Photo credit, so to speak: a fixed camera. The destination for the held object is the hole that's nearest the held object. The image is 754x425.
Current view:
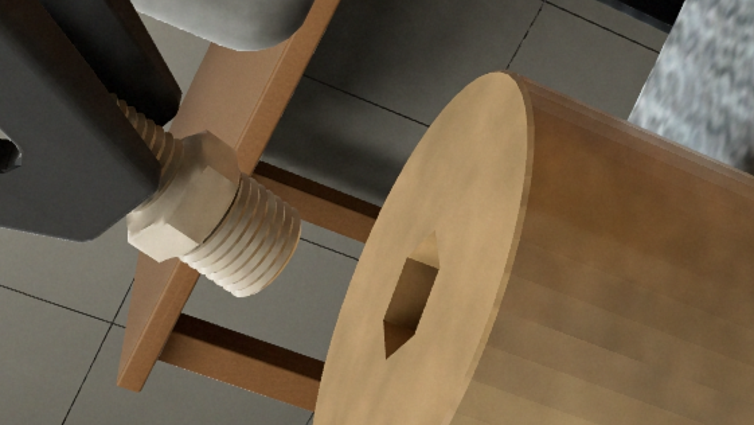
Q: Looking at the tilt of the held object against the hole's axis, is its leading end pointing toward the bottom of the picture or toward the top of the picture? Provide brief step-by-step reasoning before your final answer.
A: Leading end at (268, 254)
10 mm back along its center line: (208, 212)
If it were straight, that would be at (194, 227)
The difference has a component of 18.0 px toward the top of the picture
At about 8.07 px/mm, that's 18.0 / 8.07 = 2.2 mm
Its tail end leans asin(2.2 / 10) = 13° that way, so its leading end points toward the bottom of the picture
=> down
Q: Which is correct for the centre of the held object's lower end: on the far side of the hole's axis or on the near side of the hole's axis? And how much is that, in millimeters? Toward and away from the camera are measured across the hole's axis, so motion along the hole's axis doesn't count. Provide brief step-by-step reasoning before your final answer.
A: Leading end at (268, 254), hole at (410, 294)
Gap along the axis ≈ 17.8 mm
Pushed straight in, it lands at (394, 300)
Its miss has a component of 13.3 px to the far side
Scale that way ≈ 2.19 px/mm
Offset = 13.3 / 2.19 = 6.1 mm
=> far side, 6.1 mm
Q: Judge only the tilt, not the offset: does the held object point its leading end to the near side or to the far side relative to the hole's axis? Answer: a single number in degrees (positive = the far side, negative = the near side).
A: 14
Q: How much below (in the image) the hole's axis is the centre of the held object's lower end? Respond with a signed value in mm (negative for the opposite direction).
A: 1.4
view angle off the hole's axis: 73°
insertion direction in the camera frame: [0.87, 0.37, 0.34]
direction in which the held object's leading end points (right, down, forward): [0.66, 0.56, 0.50]
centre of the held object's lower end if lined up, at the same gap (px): (282, 247)
